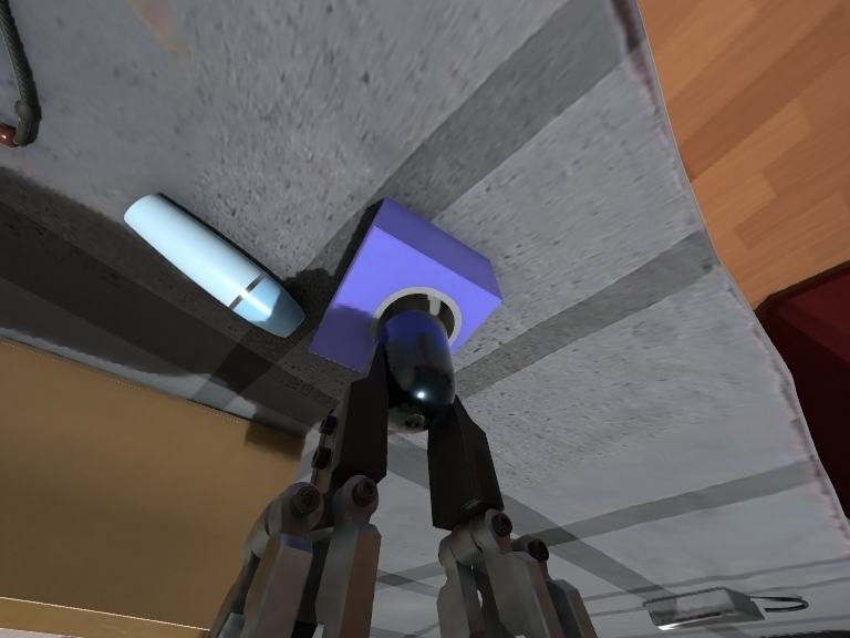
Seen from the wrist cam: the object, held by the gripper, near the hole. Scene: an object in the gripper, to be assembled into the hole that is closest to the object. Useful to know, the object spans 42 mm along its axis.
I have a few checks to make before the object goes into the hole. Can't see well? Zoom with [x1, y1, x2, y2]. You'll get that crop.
[340, 240, 540, 440]
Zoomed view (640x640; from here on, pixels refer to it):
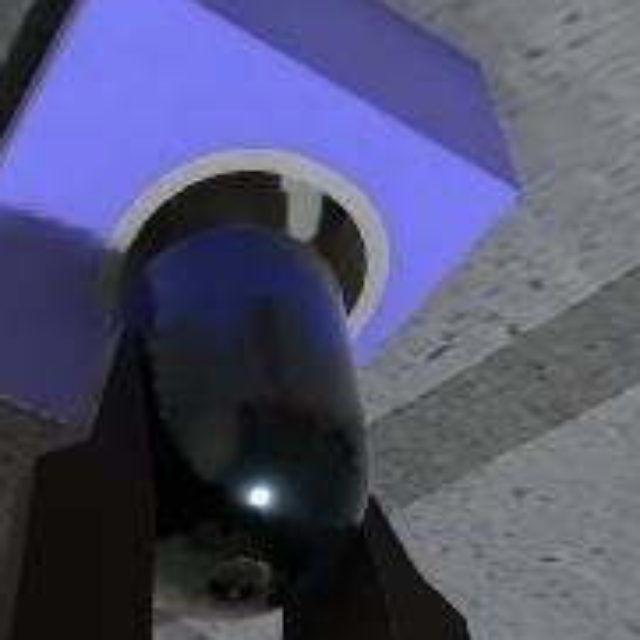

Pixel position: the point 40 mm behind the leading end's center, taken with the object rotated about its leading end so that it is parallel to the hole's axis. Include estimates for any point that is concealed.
(203, 565)

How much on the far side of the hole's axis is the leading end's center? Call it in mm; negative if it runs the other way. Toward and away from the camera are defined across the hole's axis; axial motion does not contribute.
1.8

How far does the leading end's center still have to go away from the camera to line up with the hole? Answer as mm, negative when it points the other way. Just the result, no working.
-1.8

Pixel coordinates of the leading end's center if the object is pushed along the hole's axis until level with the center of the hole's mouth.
(227, 292)

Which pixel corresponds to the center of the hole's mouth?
(240, 284)

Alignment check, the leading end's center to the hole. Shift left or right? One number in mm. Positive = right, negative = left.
1.8

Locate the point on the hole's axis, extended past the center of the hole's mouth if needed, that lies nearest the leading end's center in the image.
(237, 318)

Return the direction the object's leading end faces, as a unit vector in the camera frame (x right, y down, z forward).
[-0.08, -0.61, 0.79]

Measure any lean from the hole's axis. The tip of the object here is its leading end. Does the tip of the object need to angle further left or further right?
Further right

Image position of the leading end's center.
(224, 326)

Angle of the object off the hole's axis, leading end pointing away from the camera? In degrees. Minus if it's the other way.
0

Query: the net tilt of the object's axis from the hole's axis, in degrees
6°
